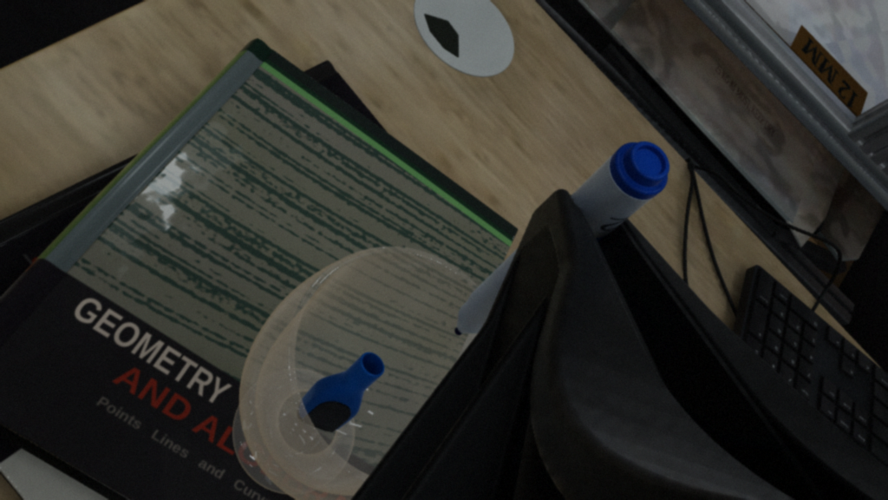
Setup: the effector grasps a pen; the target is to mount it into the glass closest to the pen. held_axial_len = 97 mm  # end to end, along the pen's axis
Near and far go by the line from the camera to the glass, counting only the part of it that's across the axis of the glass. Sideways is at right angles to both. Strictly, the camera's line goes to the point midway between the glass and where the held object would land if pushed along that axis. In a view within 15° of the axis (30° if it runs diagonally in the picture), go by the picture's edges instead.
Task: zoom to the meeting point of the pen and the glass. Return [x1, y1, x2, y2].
[260, 120, 640, 500]
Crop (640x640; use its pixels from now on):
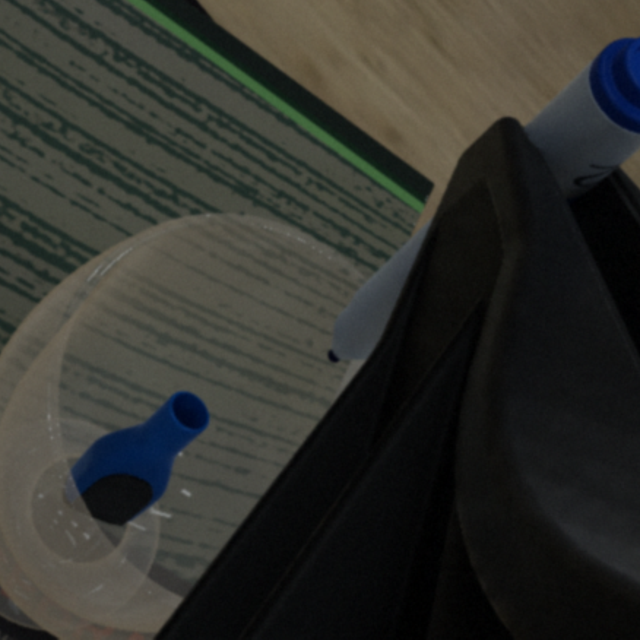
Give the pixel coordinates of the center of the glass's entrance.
(253, 407)
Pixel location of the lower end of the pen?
(332, 357)
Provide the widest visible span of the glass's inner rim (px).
399
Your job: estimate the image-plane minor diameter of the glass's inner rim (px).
350
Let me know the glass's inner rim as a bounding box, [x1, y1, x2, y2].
[59, 224, 420, 614]
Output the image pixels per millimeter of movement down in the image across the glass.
5.3
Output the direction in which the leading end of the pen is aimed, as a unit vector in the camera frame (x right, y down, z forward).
[-0.31, 0.39, 0.86]
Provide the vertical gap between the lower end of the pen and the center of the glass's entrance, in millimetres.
30.4
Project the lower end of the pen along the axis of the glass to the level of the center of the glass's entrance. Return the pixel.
(258, 401)
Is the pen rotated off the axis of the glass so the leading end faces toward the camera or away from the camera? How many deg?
7° away
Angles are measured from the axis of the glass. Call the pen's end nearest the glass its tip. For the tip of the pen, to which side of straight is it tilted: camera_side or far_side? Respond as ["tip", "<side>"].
["tip", "far_side"]
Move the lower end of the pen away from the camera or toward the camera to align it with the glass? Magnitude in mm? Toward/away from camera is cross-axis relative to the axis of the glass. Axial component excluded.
1.4 mm toward
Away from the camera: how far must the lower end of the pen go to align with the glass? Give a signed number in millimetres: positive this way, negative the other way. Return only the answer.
-1.4
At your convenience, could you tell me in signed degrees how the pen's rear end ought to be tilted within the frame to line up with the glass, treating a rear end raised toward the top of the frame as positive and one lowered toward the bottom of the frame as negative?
-5°
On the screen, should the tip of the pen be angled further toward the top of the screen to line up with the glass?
Yes
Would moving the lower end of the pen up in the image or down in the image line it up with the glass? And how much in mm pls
0.4 mm down
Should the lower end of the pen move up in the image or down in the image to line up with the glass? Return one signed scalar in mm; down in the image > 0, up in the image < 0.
0.4
